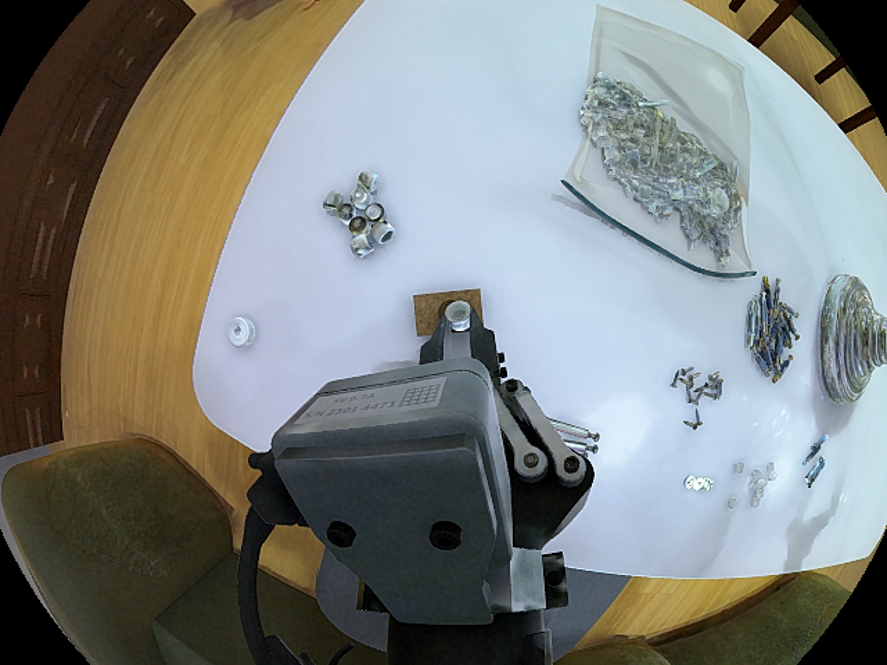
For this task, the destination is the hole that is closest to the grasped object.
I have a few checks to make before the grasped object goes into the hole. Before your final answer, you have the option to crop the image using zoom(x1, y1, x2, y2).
zoom(380, 240, 520, 380)
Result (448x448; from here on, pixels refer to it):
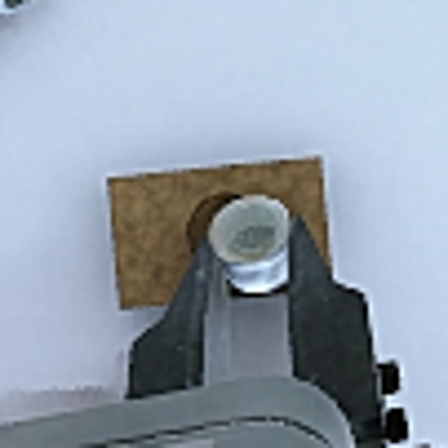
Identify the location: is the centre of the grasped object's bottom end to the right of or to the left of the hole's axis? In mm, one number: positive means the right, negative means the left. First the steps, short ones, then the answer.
Leading end at [262, 263], hole at [226, 232]
Gap along the axis ≈ 11.1 mm
Pushed straight in, it lands at [264, 264]
Its miss has a component of 37.5 px to the right
Scale that way ≈ 5.04 px/mm
Offset = 37.5 / 5.04 = 7.4 mm
Answer: 7.4
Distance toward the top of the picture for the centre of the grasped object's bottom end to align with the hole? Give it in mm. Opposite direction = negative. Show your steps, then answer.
Leading end at [262, 263], hole at [226, 232]
Gap along the axis ≈ 11.1 mm
Pushed straight in, it lands at [264, 264]
Its miss has a component of 32.1 px toward the bottom of the picture
Scale that way ≈ 5.04 px/mm
Offset = 32.1 / 5.04 = 6.4 mm
Answer: 6.4
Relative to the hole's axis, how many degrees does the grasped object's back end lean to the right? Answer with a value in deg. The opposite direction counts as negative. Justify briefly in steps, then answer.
Leading end at [262, 263]
10 mm back along its center line: [251, 233]
If it were straight, that would be at [261, 262]
The difference has a component of 10.3 px to the left
At about 5.57 px/mm, that's 10.3 / 5.57 = 1.8 mm
Its back end leans asin(1.8 / 10) = 10° that way, so its leading end points to the right
Answer: -10
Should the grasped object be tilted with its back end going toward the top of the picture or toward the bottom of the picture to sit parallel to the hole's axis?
down
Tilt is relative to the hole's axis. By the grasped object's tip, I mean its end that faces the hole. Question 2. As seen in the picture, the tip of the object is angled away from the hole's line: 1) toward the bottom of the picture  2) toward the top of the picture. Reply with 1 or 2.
1
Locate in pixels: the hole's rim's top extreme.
[226, 192]
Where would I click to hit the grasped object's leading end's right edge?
[300, 259]
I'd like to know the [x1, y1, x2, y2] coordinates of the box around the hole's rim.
[186, 192, 267, 272]
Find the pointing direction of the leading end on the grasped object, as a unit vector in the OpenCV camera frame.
[0.25, 0.52, 0.82]
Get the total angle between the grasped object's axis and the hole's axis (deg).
34
